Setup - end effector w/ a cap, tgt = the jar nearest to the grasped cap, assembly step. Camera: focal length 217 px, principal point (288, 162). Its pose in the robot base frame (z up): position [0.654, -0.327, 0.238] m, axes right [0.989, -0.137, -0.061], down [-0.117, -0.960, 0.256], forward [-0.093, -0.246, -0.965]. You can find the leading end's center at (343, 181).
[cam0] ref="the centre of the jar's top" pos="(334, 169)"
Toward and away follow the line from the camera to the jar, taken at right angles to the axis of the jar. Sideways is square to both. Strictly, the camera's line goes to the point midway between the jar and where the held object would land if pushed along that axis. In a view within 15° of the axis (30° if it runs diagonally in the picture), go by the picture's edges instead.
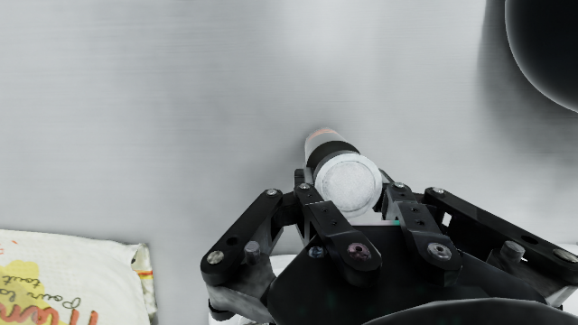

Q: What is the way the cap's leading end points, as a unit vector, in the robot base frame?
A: [-0.07, -0.05, -1.00]

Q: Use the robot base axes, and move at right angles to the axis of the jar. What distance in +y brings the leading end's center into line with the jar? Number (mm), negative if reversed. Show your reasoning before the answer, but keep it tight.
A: Move right ≈ -1.4 mm, along [0.93, 0.36, 0.00]
Move away from the camera ≈ -6.1 mm, along [0.36, -0.93, 0.00]
y: -1.4 × 0.36 + -6.1 × -0.93 = 5.2 mm
Answer: 5.2

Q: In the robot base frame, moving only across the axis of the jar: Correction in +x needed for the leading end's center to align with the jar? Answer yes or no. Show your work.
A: Move right ≈ -1.4 mm, along [0.93, 0.36, 0.00]
Move away from the camera ≈ -6.1 mm, along [0.36, -0.93, 0.00]
x: -1.4 × 0.93 + -6.1 × 0.36 = -3.5 mm
Answer: no

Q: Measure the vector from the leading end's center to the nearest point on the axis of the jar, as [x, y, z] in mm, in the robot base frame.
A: [-3.4, 5.2, 0.0]

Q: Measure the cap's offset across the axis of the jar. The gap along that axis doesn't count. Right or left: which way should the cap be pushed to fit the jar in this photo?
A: It should be pushed to the left.

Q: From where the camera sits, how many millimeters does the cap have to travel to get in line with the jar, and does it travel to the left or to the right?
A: 1.4 mm, to the left

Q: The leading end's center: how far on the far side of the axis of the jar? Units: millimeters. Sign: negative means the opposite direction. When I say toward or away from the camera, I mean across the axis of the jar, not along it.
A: 6.1

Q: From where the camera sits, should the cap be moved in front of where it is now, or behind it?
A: in front

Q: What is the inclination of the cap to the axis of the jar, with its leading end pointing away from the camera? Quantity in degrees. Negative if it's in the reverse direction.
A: 1

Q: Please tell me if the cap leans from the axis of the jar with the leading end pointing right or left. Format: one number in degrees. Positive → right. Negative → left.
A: -5
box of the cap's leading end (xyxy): [312, 150, 374, 209]
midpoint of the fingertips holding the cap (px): (334, 172)
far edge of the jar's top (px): (347, 193)
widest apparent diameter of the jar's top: 59 px
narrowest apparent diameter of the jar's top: 55 px
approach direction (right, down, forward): [0.06, -0.26, 0.96]
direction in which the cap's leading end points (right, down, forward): [0.00, -0.20, 0.98]
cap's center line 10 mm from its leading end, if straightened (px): (346, 186)
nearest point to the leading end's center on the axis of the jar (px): (337, 174)
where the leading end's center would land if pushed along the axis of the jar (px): (340, 175)
